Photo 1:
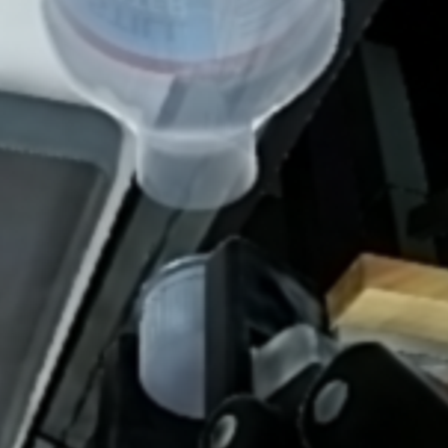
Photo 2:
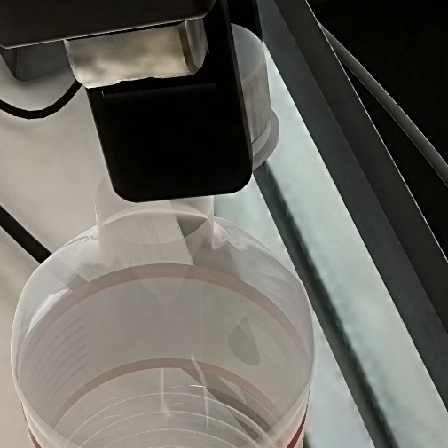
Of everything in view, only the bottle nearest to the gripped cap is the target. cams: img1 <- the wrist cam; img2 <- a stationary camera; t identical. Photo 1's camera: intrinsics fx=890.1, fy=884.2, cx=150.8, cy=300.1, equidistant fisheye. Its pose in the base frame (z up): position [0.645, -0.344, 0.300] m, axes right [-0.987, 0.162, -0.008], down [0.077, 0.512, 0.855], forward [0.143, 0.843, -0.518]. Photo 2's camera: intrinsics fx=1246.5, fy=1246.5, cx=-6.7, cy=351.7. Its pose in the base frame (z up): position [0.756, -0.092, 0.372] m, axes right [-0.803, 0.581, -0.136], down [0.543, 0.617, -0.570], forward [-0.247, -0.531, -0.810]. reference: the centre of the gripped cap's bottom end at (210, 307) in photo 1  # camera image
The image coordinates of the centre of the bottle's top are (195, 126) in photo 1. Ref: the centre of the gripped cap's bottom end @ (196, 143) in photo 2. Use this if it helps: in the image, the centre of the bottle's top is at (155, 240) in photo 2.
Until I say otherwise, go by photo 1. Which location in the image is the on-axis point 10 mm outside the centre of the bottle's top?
(196, 165)
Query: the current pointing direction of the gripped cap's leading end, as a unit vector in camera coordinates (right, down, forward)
[0.01, -0.71, 0.70]
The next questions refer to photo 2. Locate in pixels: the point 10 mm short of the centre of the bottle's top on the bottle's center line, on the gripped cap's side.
(154, 206)
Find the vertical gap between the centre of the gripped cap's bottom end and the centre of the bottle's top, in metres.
0.0346 m
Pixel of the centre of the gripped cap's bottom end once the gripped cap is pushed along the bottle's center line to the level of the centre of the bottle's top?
(197, 271)
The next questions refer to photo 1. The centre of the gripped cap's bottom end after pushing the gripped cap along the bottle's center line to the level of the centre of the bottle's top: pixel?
(206, 162)
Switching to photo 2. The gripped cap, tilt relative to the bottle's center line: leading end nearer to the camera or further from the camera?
Nearer
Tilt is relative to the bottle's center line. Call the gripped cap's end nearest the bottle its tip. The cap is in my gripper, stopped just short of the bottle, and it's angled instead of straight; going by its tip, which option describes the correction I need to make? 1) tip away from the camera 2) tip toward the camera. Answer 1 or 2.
1
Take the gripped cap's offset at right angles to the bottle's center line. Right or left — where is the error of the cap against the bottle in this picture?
Right
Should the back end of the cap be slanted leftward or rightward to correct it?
It should be slanted rightward.
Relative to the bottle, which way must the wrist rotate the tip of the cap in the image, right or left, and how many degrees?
Left, 7 degrees
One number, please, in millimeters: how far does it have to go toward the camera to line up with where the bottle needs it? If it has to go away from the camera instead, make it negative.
-8.2 mm
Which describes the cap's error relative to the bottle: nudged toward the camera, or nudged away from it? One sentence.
It's nudged toward the camera.
